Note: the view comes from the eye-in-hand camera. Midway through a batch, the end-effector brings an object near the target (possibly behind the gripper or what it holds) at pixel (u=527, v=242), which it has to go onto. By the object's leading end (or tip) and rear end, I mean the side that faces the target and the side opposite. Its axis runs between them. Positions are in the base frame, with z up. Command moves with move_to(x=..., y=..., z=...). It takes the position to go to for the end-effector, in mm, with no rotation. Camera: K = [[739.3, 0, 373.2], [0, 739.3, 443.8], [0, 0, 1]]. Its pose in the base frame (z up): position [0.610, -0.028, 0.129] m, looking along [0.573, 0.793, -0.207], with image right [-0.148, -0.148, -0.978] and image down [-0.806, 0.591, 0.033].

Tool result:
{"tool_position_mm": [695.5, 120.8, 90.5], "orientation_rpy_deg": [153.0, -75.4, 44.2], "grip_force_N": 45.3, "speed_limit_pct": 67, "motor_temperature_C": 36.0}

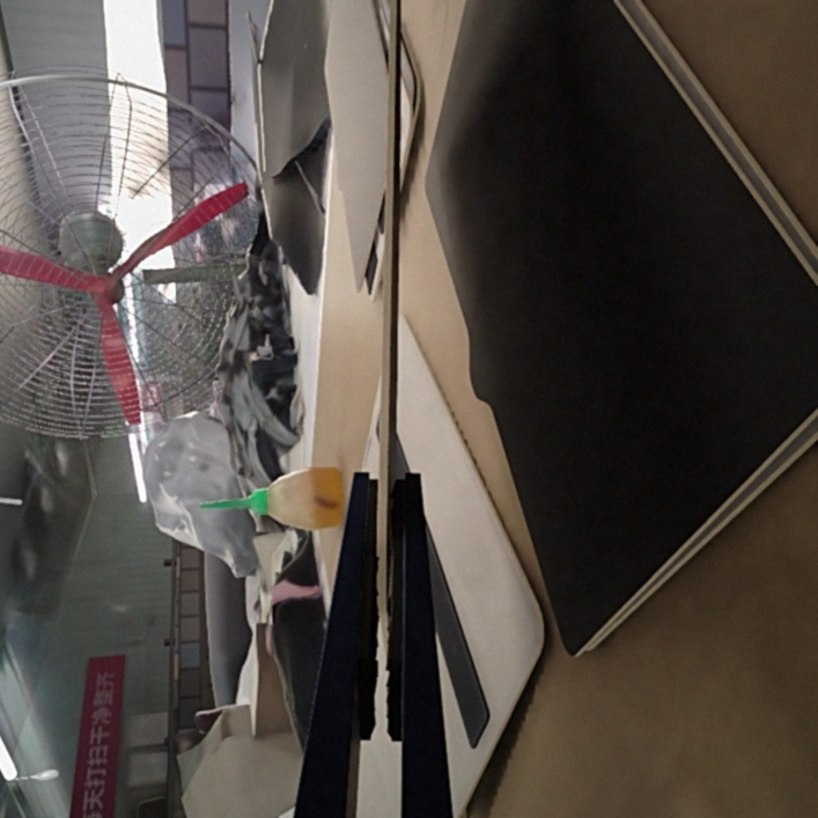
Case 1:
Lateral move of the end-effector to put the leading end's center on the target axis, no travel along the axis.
move_to(x=703.7, y=113.1, z=90.5)

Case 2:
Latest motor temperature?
36.0 C

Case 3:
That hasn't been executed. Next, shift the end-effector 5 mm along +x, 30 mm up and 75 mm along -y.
move_to(x=700.5, y=45.8, z=120.5)
